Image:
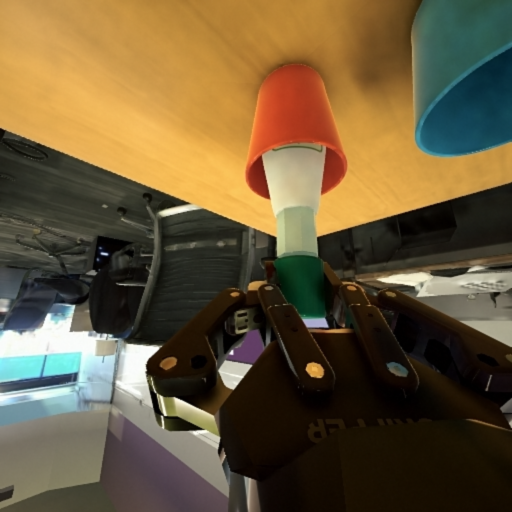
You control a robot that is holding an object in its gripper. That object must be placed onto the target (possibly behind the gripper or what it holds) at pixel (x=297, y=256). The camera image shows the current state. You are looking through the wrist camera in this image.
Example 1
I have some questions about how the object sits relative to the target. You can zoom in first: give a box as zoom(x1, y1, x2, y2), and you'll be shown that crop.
zoom(240, 220, 340, 320)
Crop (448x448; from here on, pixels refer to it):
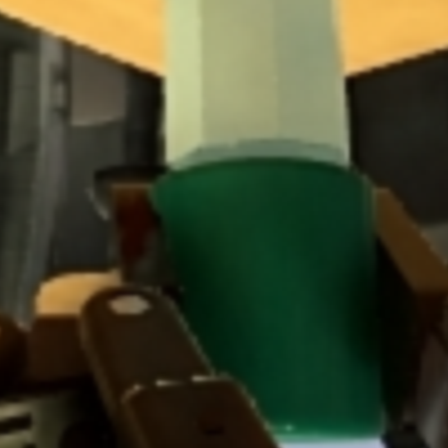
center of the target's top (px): (258, 165)
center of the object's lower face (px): (259, 185)
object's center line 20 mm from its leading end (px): (262, 313)
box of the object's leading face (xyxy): [149, 152, 374, 212]
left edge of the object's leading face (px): (149, 188)
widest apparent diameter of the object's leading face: 225 px
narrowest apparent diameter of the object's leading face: 60 px
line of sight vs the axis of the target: 74.4°
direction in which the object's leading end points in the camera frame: [0.03, -0.96, 0.29]
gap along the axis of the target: 4 mm
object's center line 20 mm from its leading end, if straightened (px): (265, 314)
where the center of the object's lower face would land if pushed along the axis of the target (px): (258, 162)
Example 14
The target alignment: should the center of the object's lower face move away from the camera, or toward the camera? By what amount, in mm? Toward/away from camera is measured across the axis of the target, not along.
Hard to tell from this view: somewhere between 6 mm toward and 5 mm away. A closer look or another angle would help.
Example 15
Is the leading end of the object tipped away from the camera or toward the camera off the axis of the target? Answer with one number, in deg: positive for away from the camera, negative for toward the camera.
1.1
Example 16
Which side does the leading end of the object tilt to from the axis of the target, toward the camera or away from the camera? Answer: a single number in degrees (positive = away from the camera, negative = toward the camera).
1.1
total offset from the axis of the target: 2 mm
